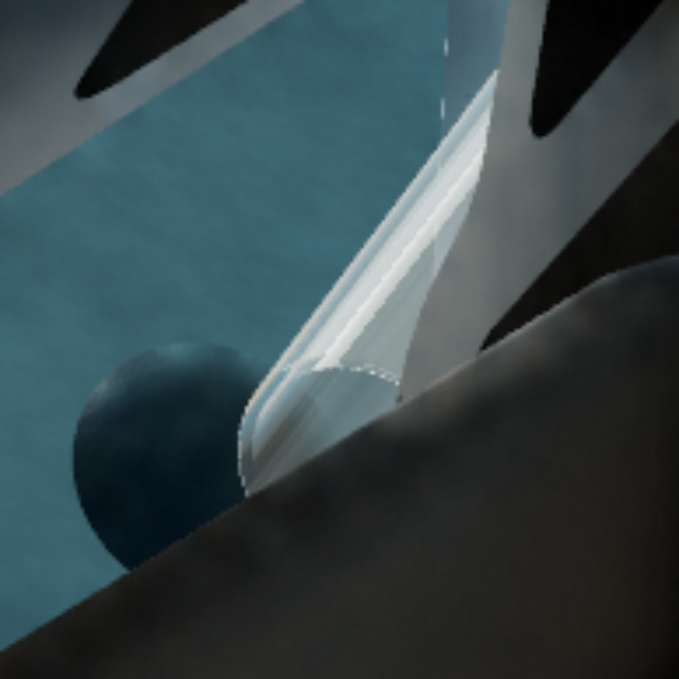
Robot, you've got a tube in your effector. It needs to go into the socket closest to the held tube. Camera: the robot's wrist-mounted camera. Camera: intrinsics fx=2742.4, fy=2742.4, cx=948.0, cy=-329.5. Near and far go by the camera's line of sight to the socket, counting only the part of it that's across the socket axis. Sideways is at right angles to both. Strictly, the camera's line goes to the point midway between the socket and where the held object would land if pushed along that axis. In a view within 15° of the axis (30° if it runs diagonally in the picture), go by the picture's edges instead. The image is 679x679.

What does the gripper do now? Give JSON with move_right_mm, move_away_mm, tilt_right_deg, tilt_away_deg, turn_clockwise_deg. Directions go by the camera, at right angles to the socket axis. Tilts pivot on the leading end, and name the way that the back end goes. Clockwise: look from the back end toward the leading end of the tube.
{"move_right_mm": -8.5, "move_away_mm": -7.0, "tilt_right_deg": 1, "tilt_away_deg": -5, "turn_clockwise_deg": 0}
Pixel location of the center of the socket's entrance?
[213, 470]
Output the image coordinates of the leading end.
[362, 473]
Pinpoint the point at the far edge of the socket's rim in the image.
[291, 378]
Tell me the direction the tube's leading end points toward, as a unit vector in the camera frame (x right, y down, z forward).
[-0.54, 0.69, 0.48]
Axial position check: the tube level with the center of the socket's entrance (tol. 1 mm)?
yes
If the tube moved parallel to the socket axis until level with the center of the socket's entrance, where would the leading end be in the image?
[357, 478]
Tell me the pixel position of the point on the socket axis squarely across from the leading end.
[217, 465]
